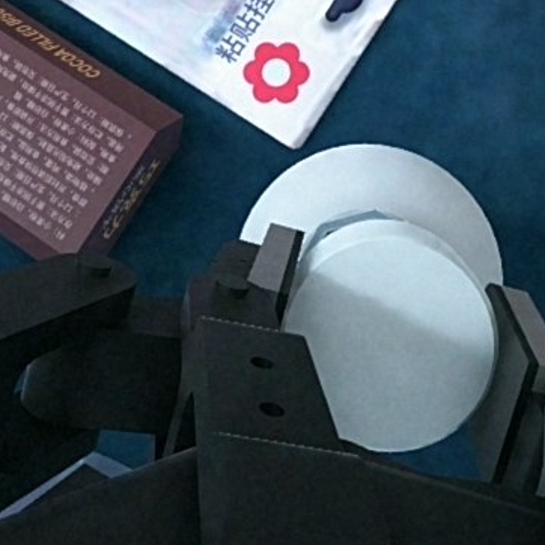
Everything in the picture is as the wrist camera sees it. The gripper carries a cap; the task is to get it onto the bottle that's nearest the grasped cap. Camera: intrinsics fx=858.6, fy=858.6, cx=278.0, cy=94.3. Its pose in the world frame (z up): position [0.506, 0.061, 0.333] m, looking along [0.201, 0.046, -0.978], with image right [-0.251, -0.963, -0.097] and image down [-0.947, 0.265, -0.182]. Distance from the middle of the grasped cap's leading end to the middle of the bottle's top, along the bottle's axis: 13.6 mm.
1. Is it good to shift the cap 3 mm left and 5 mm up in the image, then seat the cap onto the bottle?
Not yet. Tilt the cap's rear end 9 deg up in the image, pivoting on its leading end. Then make that move, and guide it straight on.
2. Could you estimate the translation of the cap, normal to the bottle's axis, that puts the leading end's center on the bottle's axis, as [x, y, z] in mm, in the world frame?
[5.8, 1.3, 0.0]
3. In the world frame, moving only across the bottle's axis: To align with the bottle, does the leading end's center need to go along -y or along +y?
+y
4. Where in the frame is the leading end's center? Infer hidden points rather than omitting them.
x=382, y=318
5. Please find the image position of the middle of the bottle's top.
x=366, y=285
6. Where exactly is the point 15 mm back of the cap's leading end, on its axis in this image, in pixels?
x=387, y=339
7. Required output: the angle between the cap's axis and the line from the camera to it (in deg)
13 deg
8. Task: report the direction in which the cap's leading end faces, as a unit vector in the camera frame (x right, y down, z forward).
[0.07, 0.03, 1.00]
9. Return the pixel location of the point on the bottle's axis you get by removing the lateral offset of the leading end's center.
x=367, y=288
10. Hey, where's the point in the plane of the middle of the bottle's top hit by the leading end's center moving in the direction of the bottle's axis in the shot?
x=381, y=313
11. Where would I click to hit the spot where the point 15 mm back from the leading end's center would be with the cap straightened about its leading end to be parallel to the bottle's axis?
x=384, y=324
